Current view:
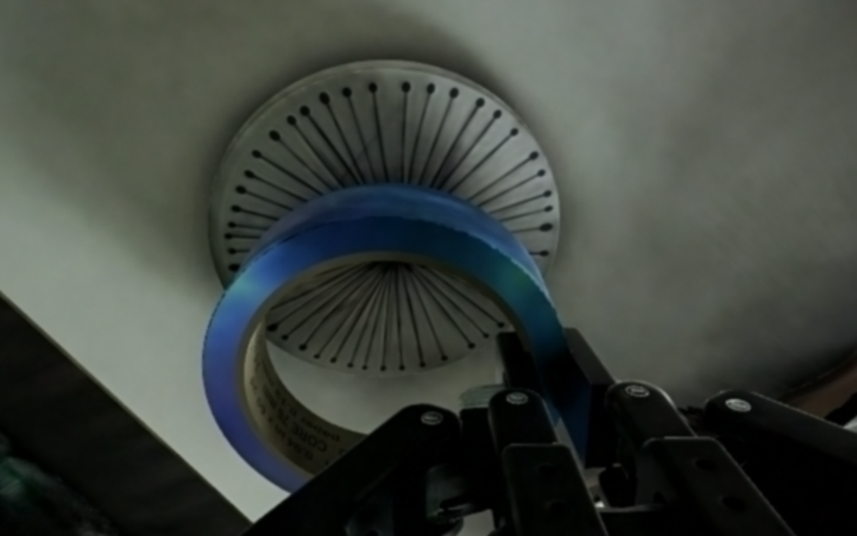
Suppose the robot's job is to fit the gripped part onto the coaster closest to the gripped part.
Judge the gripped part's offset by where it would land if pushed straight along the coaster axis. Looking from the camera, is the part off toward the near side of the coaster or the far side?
Far side
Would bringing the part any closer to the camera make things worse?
No
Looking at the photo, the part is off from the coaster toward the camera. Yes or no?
No
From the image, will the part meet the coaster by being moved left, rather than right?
No
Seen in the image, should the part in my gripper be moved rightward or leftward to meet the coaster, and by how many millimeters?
Rightward, 2.0 mm
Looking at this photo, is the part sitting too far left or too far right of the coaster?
It's sitting too far left.
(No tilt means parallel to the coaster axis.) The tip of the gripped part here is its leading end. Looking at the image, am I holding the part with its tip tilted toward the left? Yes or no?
No
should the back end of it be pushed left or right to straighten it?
right
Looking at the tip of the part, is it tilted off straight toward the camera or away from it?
Away
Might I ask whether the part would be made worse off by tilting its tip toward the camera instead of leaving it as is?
No
